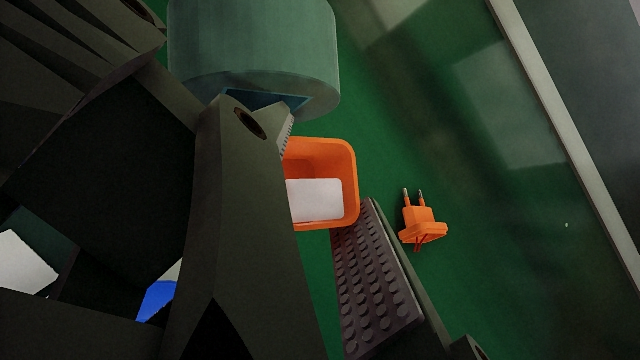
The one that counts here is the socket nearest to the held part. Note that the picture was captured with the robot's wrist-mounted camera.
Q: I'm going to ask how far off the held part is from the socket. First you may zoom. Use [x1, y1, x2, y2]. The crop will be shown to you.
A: [160, 0, 520, 360]
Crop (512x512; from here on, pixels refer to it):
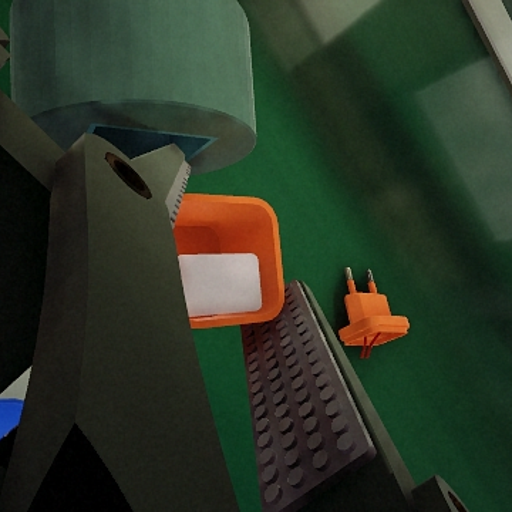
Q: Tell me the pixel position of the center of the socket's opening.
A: x=140, y=151
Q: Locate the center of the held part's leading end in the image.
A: x=195, y=209
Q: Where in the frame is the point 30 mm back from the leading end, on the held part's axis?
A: x=203, y=315
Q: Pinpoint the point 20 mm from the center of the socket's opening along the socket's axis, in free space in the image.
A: x=143, y=213
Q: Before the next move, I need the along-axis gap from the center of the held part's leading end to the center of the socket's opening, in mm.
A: 21.9 mm
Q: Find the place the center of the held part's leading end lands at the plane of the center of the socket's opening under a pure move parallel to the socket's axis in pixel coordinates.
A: x=191, y=134
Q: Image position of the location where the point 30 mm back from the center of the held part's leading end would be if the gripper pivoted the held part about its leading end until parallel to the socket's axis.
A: x=201, y=315
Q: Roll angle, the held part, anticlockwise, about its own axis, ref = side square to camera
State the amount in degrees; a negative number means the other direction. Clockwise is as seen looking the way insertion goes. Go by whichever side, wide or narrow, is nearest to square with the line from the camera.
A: -27
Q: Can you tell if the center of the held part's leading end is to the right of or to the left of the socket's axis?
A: right
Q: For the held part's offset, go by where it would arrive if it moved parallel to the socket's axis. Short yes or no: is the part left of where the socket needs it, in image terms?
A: No
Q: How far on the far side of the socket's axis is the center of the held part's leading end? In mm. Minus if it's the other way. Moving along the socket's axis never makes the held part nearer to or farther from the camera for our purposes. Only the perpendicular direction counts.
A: -13.7
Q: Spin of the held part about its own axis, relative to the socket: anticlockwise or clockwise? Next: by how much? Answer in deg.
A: clockwise, 3 degrees
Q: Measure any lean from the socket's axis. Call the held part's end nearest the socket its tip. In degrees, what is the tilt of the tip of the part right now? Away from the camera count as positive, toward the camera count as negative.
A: +2°
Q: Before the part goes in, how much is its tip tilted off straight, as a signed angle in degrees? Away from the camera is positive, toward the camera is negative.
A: +2°
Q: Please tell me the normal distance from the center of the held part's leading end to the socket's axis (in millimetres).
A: 20.5 mm
